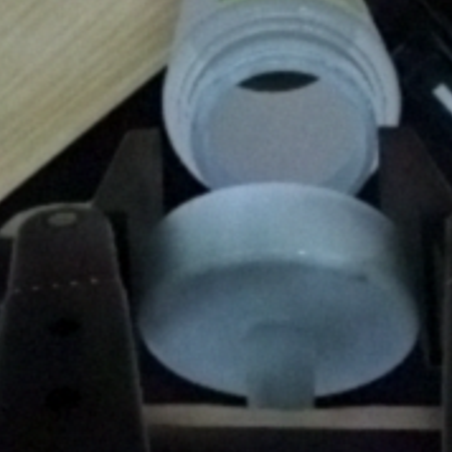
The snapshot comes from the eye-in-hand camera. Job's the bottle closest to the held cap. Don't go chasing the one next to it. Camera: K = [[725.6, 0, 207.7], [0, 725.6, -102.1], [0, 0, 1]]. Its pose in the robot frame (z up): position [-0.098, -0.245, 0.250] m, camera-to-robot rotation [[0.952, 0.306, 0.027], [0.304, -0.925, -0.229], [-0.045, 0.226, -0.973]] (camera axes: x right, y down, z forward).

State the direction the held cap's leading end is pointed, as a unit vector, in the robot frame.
[-0.11, 0.32, -0.94]

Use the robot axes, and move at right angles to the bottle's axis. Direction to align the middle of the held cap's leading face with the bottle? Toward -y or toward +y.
+y

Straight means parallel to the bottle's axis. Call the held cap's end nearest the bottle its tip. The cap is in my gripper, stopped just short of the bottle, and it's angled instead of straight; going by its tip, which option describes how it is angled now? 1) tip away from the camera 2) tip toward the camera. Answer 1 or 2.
2

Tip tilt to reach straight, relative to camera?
20° away from the camera.

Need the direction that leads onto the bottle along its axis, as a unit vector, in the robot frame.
[0.00, 0.00, -1.00]

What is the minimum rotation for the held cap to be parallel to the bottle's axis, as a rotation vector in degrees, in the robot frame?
[-19, -6, 0]

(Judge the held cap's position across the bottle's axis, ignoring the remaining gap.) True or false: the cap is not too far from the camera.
False

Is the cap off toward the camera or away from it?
away
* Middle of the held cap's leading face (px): (274, 263)
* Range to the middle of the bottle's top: 14.3 cm
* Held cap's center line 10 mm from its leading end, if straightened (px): (278, 314)
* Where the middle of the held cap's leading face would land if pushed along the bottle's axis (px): (268, 167)
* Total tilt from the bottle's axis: 20 degrees
